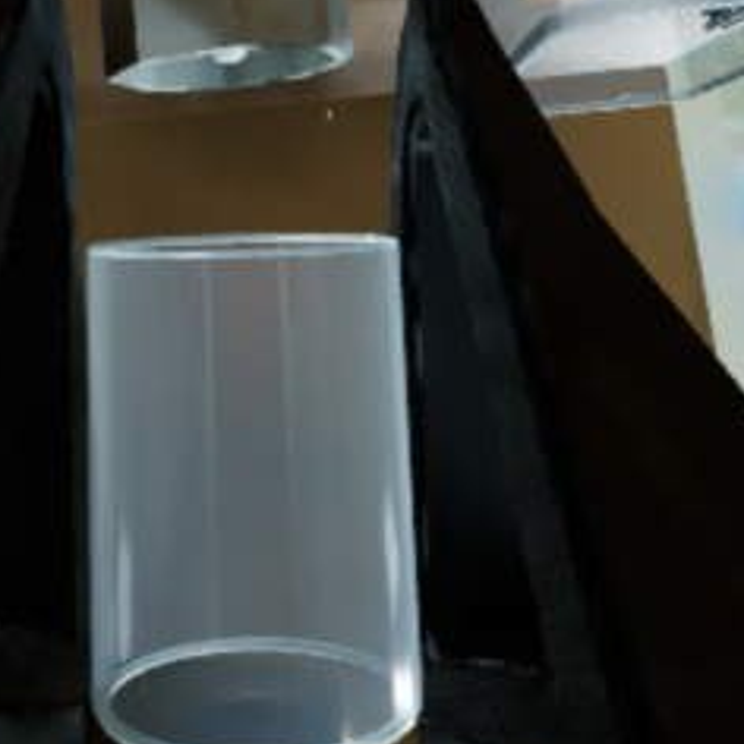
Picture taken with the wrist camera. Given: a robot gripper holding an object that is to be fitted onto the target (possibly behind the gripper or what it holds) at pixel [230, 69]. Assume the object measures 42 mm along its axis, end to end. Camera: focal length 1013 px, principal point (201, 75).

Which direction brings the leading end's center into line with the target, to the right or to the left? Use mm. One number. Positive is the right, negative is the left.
0.6

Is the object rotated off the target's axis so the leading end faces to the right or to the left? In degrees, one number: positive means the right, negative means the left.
4

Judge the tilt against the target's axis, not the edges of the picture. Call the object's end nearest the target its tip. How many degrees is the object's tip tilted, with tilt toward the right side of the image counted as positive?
4°

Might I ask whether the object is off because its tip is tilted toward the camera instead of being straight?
No

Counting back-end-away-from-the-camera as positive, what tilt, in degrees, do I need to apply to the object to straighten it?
3 degrees

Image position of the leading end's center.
(241, 243)

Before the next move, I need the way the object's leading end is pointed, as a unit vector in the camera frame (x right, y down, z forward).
[-0.02, -0.98, 0.22]

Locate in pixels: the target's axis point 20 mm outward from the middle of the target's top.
(249, 265)

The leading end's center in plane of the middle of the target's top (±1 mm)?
No

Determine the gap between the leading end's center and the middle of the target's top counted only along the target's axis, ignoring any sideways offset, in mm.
17.7 mm

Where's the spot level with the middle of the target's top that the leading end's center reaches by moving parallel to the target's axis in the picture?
(224, 70)
